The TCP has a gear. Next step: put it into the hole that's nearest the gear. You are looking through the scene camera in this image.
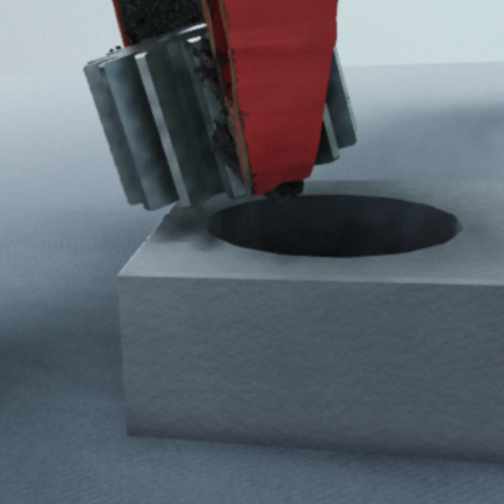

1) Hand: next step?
Swing the gear's upper end 14 deg right and 4 deg farther from the camera, pivoting on its lower end. Move the gear 15.4 mm right. Then guide it straight in.
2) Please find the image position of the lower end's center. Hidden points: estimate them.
(239, 165)
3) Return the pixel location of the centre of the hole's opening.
(329, 221)
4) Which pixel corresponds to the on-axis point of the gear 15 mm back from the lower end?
(216, 85)
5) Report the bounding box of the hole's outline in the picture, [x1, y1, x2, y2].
[206, 194, 460, 257]
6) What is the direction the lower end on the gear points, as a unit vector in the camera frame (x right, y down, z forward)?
[0.30, 0.93, 0.22]
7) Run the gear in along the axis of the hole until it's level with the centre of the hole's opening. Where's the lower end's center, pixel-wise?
(241, 221)
